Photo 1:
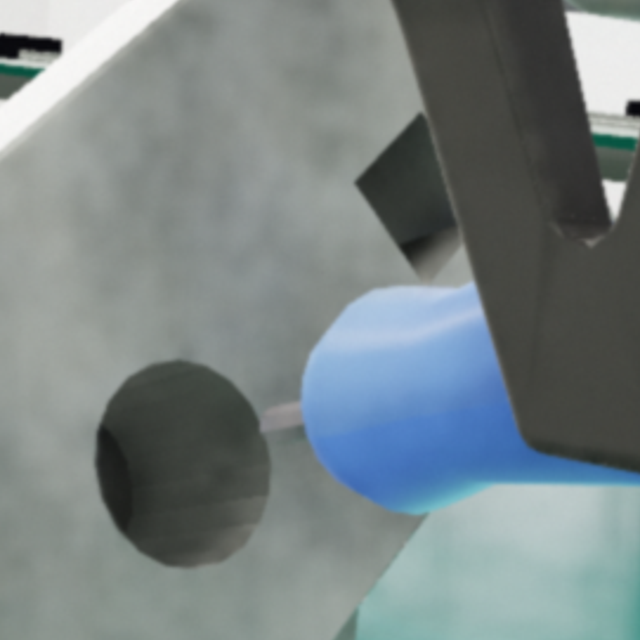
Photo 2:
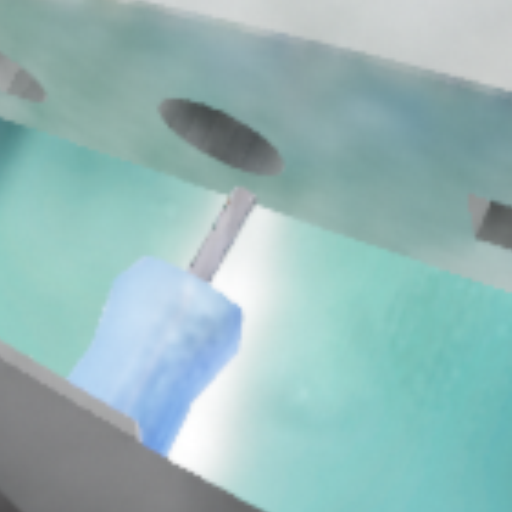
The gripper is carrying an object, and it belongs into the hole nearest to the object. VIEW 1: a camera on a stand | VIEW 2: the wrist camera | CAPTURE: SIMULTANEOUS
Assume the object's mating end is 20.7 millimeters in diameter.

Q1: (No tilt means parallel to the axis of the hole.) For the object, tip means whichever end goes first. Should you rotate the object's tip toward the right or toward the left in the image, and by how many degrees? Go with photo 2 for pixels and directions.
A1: Toward the left, 2°
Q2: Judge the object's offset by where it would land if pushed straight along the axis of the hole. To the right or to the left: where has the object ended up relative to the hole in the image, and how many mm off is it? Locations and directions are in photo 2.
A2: To the right, 7 mm
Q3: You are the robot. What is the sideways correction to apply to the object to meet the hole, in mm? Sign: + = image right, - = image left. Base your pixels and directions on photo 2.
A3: -7 mm
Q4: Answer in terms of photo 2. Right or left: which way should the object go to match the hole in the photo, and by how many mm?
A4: Left, 7 mm
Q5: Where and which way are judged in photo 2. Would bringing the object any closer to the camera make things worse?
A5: Yes
